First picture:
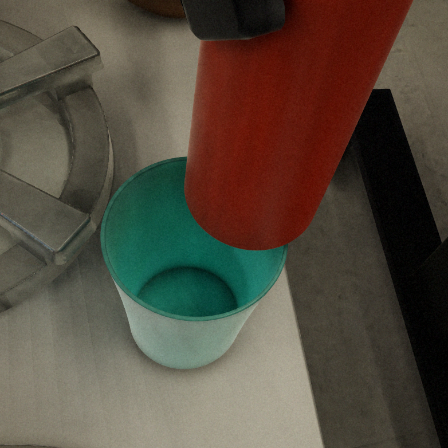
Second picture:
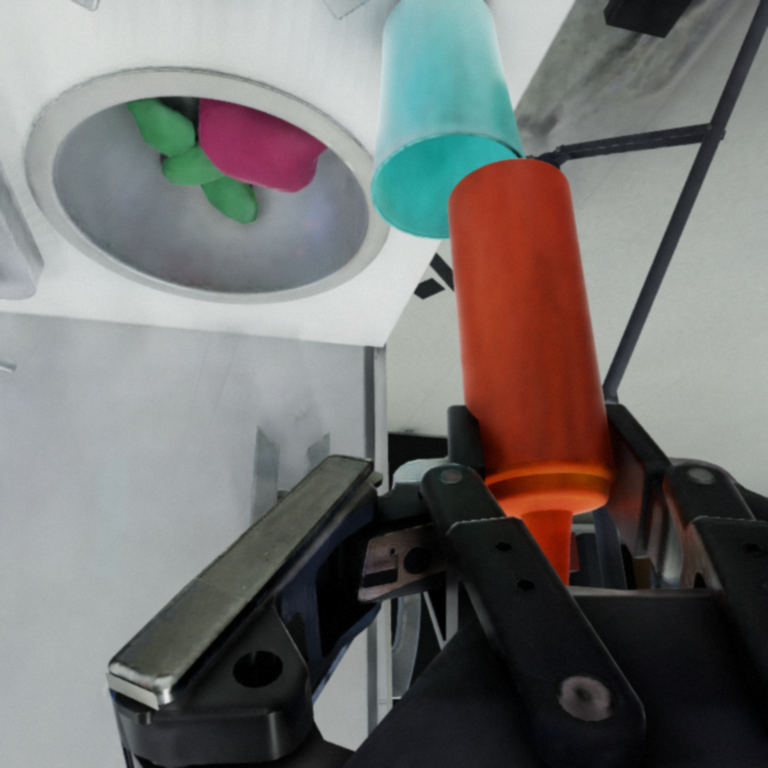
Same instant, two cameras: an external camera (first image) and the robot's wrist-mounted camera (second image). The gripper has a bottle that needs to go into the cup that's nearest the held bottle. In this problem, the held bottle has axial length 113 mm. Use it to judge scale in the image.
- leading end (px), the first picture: (251, 192)
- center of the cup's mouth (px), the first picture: (198, 233)
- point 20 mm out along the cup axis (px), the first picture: (203, 195)
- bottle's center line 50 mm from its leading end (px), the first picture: (288, 66)
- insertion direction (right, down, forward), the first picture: [-0.25, 0.45, 0.86]
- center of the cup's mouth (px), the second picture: (449, 192)
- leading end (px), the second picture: (507, 198)
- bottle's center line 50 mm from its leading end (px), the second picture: (525, 350)
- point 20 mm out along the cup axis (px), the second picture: (453, 247)
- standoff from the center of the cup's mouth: 6 mm
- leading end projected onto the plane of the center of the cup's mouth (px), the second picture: (505, 183)
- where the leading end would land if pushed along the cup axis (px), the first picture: (249, 203)
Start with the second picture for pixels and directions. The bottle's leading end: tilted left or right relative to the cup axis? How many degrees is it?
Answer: 0°
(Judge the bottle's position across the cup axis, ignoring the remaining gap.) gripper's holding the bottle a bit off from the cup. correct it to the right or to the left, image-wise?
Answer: to the left
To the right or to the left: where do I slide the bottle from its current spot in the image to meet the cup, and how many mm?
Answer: To the left, 17 mm
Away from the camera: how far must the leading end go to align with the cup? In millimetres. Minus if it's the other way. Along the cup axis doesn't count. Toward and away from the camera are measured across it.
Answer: 1
